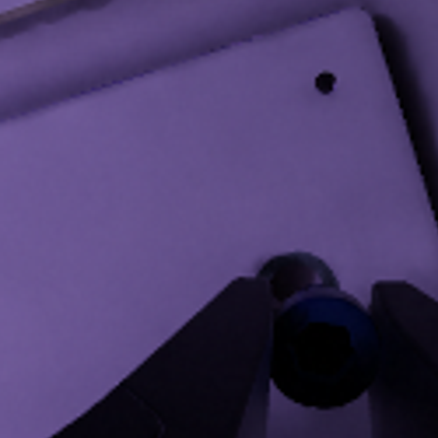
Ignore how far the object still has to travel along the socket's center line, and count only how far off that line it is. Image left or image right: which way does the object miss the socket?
Image right
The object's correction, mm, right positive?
-2.5 mm
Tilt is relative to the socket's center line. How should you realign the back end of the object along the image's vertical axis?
Tilt it down
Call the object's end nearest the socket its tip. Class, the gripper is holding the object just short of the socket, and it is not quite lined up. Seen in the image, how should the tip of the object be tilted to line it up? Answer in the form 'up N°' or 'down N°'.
up 4°
